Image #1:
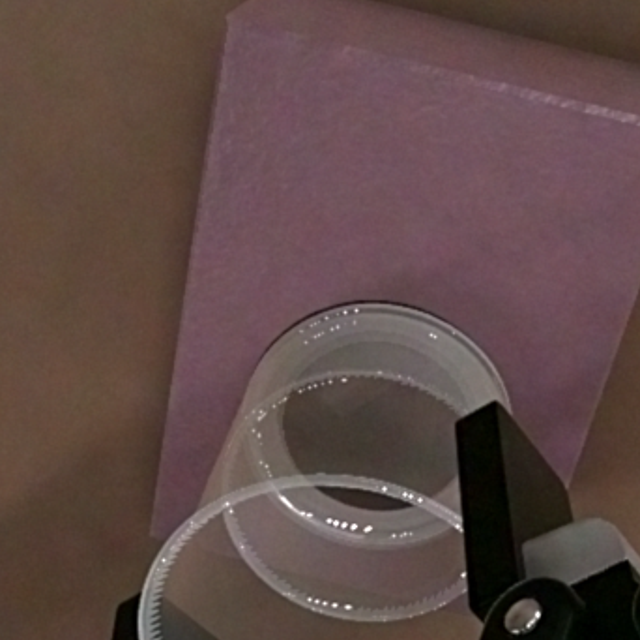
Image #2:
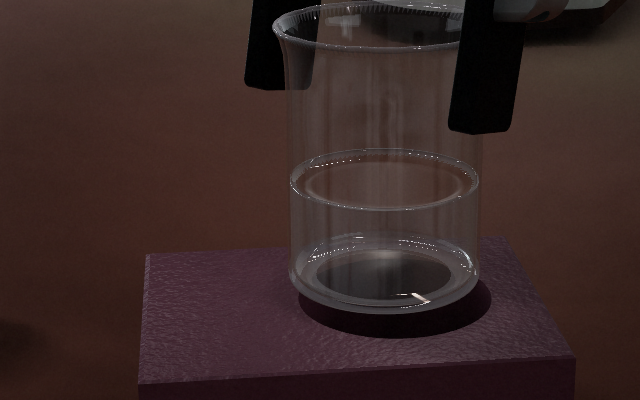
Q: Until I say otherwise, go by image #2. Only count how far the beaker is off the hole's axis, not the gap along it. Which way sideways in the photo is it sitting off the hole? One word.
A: left
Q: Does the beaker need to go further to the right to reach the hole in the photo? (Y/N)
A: Y
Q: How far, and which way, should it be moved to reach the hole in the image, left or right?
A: 3 mm right
